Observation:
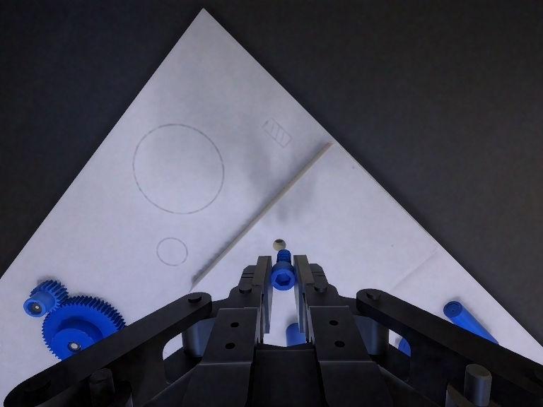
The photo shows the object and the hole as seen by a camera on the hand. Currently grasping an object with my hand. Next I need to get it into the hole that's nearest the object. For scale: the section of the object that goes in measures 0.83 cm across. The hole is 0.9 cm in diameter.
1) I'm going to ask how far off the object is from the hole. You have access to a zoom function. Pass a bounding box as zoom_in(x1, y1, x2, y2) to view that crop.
zoom_in(240, 210, 340, 310)
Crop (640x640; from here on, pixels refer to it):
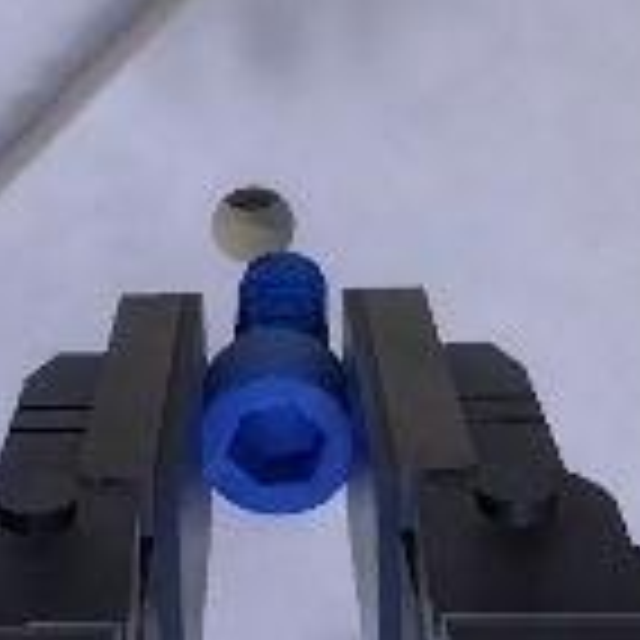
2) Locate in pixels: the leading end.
x=283, y=288
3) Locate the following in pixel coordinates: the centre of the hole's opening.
x=253, y=226
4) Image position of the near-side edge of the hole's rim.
x=250, y=187
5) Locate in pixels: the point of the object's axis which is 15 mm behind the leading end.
x=278, y=366
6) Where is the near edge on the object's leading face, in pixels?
x=280, y=247
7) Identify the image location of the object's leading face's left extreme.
x=238, y=290
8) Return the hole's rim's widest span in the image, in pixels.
82
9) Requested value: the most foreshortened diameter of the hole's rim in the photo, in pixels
76
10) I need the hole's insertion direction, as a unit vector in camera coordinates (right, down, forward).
[0.00, -0.28, 0.96]
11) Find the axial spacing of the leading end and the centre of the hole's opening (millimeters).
27.5
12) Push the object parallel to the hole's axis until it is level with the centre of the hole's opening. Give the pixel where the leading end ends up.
x=273, y=173
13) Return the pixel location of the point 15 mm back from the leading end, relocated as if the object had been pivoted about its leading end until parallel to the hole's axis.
x=290, y=367
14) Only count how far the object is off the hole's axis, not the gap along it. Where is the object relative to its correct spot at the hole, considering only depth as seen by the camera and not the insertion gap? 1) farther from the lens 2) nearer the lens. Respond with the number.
2
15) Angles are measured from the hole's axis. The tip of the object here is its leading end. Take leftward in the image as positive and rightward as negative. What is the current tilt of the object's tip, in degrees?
-4°
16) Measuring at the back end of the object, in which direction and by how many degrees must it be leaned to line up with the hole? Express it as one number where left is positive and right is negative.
-4°
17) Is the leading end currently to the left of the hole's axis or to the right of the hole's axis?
right
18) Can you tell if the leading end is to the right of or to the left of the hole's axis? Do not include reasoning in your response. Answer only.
right
